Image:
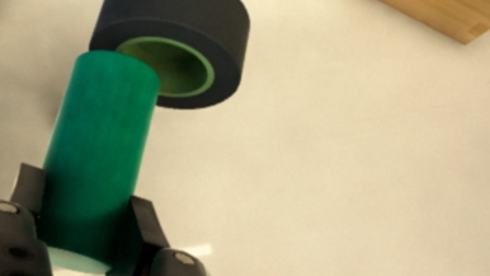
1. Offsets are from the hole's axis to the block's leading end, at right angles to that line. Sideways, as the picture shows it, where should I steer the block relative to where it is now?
Further right
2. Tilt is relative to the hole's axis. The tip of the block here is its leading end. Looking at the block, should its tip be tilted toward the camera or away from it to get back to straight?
away
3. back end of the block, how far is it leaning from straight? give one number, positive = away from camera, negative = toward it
+4°
